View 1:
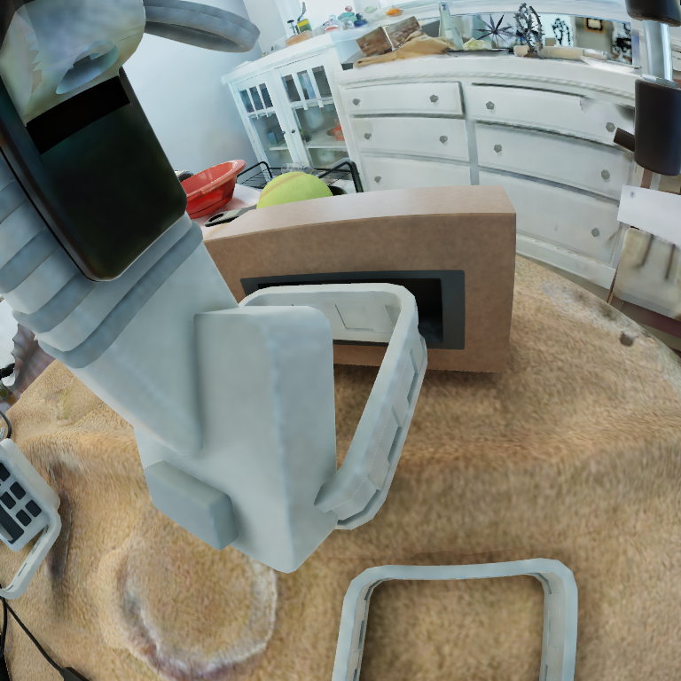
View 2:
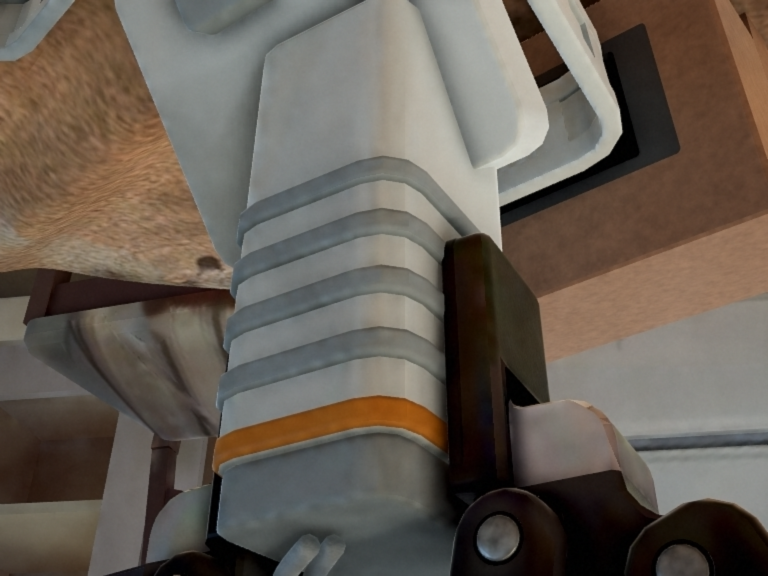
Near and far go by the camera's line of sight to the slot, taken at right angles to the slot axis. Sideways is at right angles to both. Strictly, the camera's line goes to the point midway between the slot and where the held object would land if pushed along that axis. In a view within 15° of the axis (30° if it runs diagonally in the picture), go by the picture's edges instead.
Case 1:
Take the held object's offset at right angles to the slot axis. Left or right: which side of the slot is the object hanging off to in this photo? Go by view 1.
left
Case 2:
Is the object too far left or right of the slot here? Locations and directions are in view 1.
left
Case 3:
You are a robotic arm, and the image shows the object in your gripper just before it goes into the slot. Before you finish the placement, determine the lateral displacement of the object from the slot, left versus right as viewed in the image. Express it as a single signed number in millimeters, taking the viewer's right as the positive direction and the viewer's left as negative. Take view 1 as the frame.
-4.1 mm
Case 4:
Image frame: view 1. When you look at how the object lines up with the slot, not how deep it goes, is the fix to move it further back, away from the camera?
Yes
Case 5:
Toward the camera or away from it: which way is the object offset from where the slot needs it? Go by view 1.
Toward
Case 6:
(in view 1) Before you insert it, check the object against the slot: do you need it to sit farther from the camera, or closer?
Farther
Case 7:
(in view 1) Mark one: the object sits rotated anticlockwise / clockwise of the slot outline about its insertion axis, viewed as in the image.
anticlockwise
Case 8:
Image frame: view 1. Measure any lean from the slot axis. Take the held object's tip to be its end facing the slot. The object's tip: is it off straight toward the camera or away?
Toward, by 12.0°.
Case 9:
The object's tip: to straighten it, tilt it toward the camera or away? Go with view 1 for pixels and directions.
Away, by 12.0°.
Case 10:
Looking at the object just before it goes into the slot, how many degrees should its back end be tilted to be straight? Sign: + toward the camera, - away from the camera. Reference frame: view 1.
+12.0°
